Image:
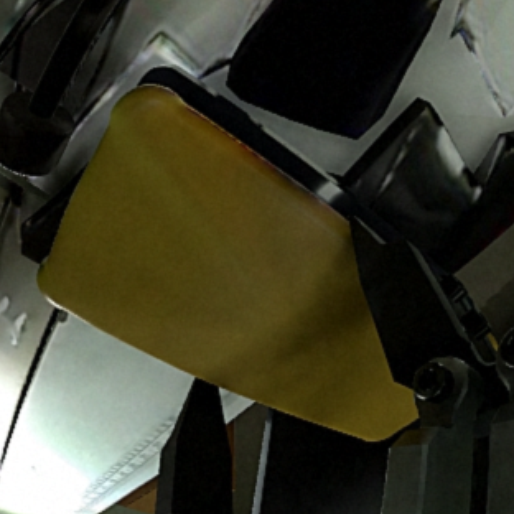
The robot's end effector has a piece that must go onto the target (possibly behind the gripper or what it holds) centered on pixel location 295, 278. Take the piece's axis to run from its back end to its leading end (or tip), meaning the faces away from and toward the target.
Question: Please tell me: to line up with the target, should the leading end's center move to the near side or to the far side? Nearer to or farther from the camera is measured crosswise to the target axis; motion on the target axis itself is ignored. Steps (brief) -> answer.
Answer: Leading end at [300, 319], target at [295, 278]
Gap along the axis ≈ 14.5 mm
Pushed straight on, it lands at [295, 292]
Its miss has a component of 14.6 px to the far side
Scale that way ≈ 2.11 px/mm
Offset = 14.6 / 2.11 = 6.9 mm
Answer: near side
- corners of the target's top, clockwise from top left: [154, 54], [480, 306], [369, 395], [56, 236]
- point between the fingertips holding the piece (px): [270, 298]
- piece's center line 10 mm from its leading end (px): [303, 340]
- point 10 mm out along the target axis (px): [298, 295]
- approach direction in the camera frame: [-0.08, -0.55, 0.83]
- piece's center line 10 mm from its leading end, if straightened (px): [303, 340]
